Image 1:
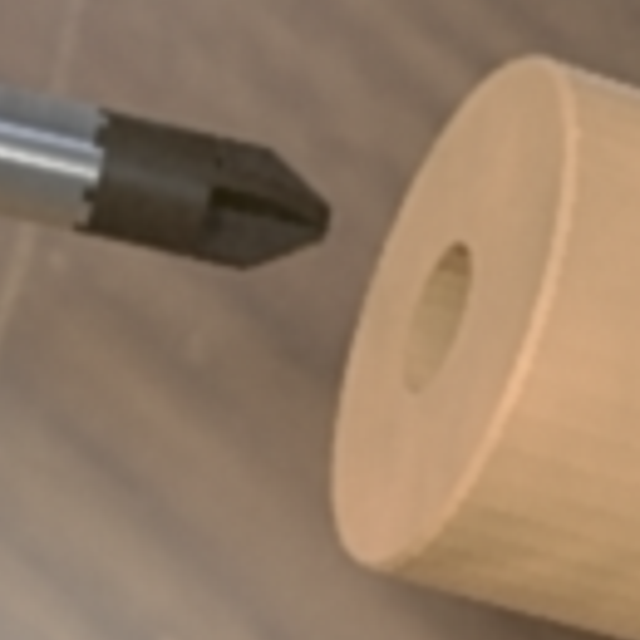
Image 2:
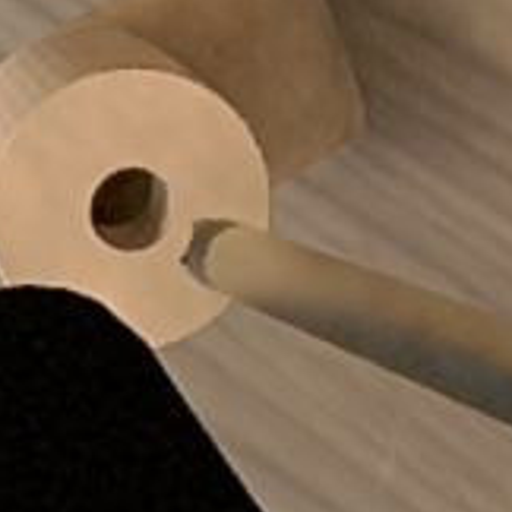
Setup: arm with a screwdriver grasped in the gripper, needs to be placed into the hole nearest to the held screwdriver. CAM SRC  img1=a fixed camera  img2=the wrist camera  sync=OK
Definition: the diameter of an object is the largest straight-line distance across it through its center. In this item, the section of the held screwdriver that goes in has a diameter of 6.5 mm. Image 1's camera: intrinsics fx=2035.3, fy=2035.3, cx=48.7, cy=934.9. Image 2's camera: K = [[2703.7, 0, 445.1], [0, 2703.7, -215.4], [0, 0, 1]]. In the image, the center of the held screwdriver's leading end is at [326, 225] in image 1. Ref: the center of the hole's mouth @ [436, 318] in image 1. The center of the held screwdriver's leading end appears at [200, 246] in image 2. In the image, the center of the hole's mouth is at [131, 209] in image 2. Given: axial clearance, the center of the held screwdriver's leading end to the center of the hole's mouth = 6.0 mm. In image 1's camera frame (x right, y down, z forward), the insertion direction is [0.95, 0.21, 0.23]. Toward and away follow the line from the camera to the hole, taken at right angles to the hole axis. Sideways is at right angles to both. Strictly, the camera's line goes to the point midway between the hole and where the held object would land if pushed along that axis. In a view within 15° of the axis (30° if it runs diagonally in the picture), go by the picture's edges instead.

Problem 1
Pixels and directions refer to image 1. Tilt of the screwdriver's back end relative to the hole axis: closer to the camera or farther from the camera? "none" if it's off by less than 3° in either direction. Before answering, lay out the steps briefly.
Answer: If it were straight, the screwdriver would be seen about 75° from end-on
It's seen about 80° from end-on
Its back end leans 80 - 75 = 5° farther from the camera, so its leading end points closer to the camera
Answer: Farther

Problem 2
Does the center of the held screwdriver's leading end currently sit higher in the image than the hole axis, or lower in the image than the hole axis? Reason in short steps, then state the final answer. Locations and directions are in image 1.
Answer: Leading end at [326, 225], hole at [436, 318]
Gap along the axis ≈ 6.0 mm
Pushed straight in, it lands at [423, 256]
Its miss has a component of 55.9 px up in the image
Scale that way ≈ 19.16 px/mm
Offset = 55.9 / 19.16 = 2.9 mm
Answer: Higher

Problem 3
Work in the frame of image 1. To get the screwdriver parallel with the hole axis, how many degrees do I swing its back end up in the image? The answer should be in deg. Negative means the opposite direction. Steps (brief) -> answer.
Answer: Leading end at [326, 225]
10 mm back along its center line: [152, 185]
If it were straight, that would be at [157, 172]
The difference has a component of 14.2 px down in the image
At about 19.39 px/mm, that's 14.2 / 19.39 = 0.7 mm
Its back end leans asin(0.7 / 10) = 4° that way, so its leading end points up in the image
Answer: 4

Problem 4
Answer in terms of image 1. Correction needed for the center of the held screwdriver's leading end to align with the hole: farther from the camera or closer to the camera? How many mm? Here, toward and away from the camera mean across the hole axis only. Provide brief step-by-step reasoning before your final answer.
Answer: Image 1: leading end at [326, 225], hole at [436, 318]
Image 2: leading end at [200, 246], hole at [131, 209]
Let g be the gap along the axis, d the offset away from image 1's camera, and s the offset downward in image 1
s ≈ -2.9 mm
In image 1 it looks 7.5 mm out along the axis: 0.95 g + 0.32 d = 7.5
In image 2 it looks 2.7 mm across the axis (right is positive): 0.8 d + 0.6 s = 2.7
Solving: g = 6.0 mm, d = 5.6 mm
Answer: Closer, 5.6 mm
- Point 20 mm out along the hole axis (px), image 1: [88, 211]
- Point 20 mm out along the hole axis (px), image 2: [165, 249]
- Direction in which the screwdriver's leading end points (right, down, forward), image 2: [-0.35, 0.05, 0.94]
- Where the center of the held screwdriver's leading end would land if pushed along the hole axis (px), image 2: [190, 234]
